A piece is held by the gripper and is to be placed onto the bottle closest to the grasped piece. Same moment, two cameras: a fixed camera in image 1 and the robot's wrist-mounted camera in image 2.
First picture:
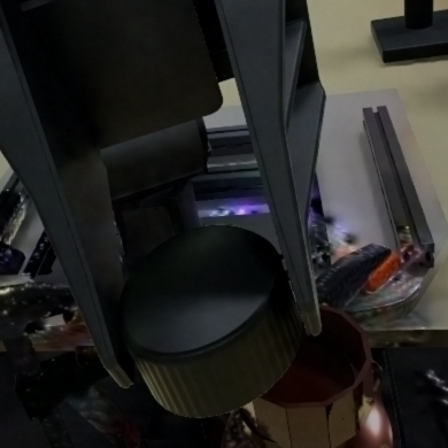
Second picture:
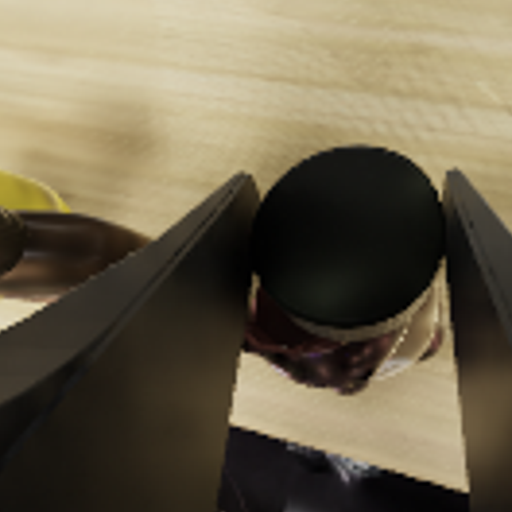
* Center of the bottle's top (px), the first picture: (300, 350)
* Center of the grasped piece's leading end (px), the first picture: (224, 345)
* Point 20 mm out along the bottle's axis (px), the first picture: (292, 289)
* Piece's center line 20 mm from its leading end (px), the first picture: (198, 285)
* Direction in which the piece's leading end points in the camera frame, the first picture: [0.31, 0.79, 0.54]
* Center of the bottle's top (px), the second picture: (286, 282)
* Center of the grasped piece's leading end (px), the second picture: (351, 252)
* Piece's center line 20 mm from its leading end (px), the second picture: (344, 228)
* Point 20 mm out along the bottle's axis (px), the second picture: (259, 269)
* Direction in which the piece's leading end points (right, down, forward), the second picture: [0.10, 0.24, 0.97]
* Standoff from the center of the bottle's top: 11.5 mm
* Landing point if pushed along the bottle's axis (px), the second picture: (360, 261)
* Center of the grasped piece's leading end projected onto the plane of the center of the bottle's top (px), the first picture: (231, 379)
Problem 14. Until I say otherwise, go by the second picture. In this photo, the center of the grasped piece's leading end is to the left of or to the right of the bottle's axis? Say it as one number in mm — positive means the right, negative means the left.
17.9
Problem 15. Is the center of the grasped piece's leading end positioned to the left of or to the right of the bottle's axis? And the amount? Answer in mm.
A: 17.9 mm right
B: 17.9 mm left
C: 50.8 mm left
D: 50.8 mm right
A
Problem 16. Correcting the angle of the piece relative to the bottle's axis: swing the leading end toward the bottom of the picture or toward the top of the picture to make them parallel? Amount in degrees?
Up, 3°
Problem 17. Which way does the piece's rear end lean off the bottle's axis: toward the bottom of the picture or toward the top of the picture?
Up
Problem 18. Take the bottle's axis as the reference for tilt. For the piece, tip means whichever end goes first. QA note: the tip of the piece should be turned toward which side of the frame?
Right
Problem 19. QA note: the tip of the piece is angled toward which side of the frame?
Left
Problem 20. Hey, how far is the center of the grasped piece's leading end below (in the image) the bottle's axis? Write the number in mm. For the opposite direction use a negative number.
-4.5
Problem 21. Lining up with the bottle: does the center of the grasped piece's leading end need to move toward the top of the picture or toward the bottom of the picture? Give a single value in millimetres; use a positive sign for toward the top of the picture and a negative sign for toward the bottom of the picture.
-4.5
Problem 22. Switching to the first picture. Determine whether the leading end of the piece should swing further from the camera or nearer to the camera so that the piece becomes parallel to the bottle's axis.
Nearer
